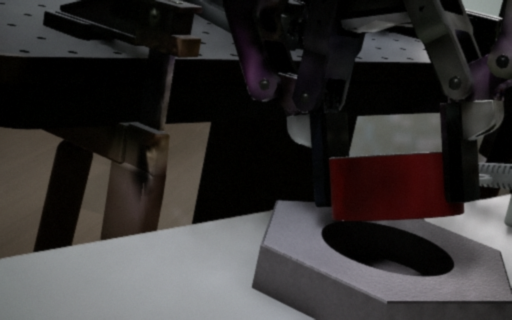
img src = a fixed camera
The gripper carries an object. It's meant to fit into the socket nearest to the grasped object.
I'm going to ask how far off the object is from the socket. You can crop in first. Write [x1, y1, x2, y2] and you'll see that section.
[250, 90, 480, 320]
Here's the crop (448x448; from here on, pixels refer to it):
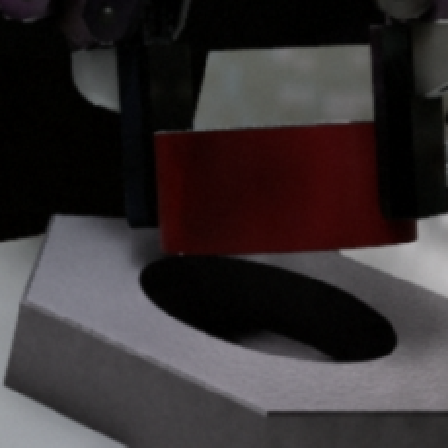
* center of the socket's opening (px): (268, 306)
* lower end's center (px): (288, 246)
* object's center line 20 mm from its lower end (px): (282, 148)
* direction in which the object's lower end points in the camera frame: [0.06, 1.00, -0.01]
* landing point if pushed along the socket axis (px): (273, 307)
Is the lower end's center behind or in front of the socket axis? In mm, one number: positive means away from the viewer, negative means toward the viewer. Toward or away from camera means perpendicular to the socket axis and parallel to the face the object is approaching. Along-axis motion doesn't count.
0.4
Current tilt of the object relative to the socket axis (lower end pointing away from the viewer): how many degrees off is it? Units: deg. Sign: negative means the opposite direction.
-14
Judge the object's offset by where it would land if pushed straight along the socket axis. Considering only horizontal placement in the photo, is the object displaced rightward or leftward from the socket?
It's displaced rightward.
